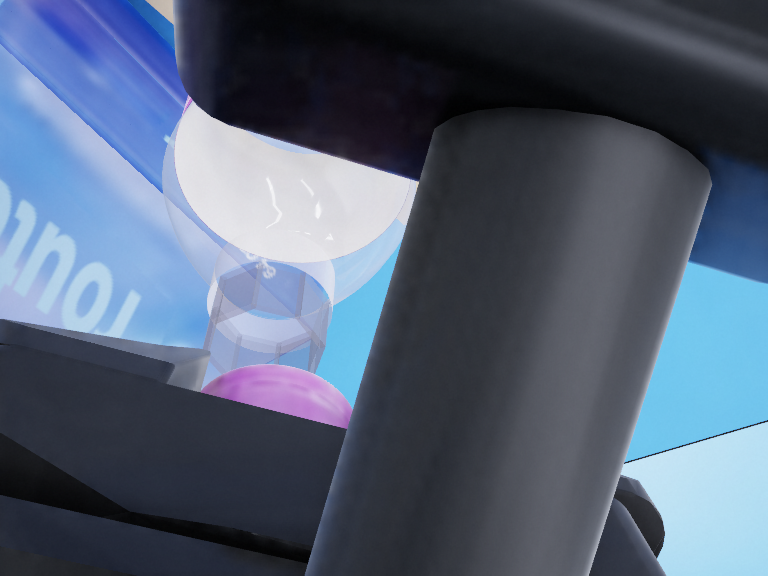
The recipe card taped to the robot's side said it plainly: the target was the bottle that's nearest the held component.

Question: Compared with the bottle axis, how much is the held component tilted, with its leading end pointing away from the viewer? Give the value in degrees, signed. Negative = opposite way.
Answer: +5
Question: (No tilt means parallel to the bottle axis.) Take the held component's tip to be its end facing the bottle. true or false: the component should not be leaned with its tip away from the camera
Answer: true
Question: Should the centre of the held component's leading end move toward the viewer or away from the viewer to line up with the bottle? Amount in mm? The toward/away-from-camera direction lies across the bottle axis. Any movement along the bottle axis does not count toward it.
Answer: away, 2 mm
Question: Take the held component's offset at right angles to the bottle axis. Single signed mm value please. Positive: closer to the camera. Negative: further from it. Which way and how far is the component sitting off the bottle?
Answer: 2
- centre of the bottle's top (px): [263, 349]
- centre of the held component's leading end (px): [273, 425]
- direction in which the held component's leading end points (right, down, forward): [0.00, -0.60, 0.80]
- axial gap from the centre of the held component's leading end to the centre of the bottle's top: 21 mm
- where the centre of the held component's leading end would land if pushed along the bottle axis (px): [284, 344]
